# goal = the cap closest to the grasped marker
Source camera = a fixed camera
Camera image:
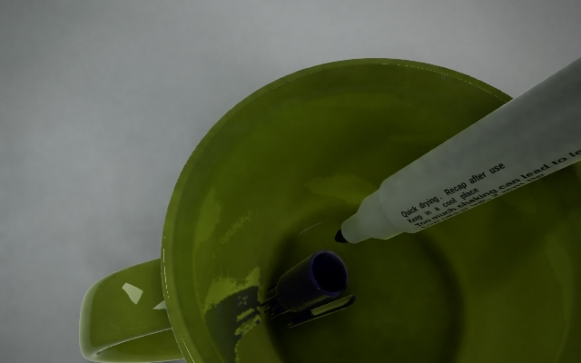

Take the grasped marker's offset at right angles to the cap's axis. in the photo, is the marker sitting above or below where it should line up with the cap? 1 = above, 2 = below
1
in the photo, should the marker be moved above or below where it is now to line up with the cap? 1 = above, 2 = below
2
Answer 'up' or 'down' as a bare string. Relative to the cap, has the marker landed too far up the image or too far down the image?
up
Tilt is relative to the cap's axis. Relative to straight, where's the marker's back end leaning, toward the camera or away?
It's leaning toward the camera.
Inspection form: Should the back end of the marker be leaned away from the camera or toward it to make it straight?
The back end should be leaned 2° away from the camera.
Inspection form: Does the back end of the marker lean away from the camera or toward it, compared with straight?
The back end leans 2° toward the camera.
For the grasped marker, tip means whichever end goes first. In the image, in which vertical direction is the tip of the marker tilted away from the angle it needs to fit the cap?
Up
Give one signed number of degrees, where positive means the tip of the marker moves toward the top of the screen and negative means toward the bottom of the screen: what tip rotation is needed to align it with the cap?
-4
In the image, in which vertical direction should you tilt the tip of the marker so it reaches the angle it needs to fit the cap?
Down
